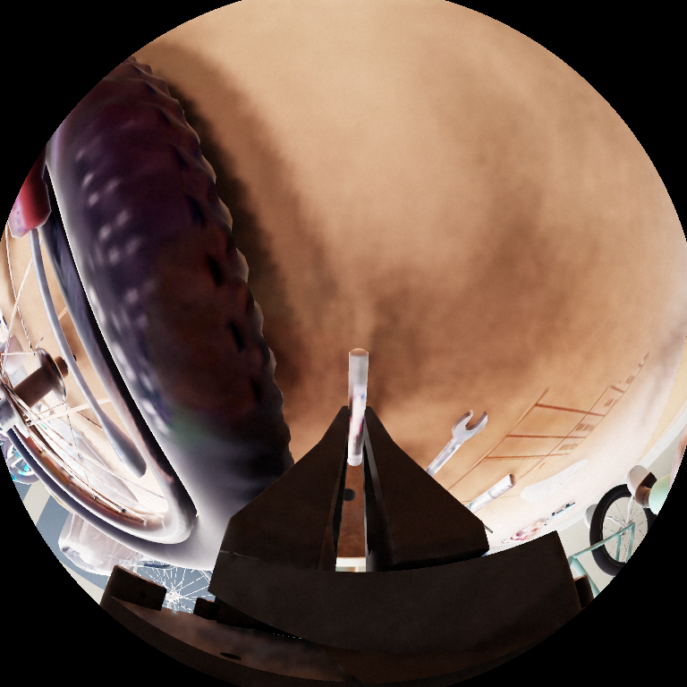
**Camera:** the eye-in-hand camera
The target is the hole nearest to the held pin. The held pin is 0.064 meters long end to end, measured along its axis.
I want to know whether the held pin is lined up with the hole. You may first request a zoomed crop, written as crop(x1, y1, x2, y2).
crop(300, 420, 410, 530)
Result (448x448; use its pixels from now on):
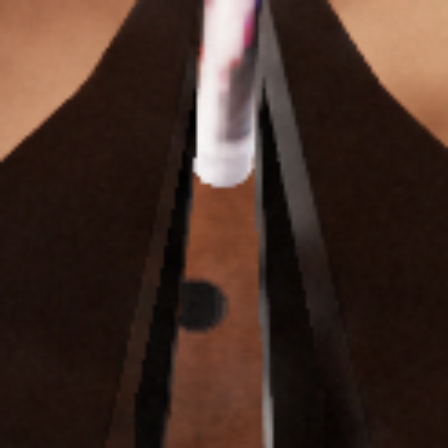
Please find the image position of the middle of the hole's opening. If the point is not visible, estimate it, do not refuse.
(196, 305)
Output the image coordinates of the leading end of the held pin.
(222, 169)
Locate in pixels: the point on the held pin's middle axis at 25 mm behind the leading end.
(229, 31)
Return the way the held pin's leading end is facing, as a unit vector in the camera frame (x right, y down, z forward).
[0.00, 0.91, 0.42]
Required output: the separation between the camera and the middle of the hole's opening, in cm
15.1 cm
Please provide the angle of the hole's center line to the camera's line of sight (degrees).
23 deg
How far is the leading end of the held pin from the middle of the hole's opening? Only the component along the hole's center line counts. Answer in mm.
25 mm
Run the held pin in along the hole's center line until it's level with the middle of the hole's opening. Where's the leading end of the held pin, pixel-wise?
(215, 253)
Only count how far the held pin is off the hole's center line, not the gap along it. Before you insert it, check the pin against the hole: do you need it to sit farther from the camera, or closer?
Closer
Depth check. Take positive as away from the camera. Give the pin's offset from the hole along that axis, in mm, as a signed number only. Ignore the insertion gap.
+9
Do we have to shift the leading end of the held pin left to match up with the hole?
yes
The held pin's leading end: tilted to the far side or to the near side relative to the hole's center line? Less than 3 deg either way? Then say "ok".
near side
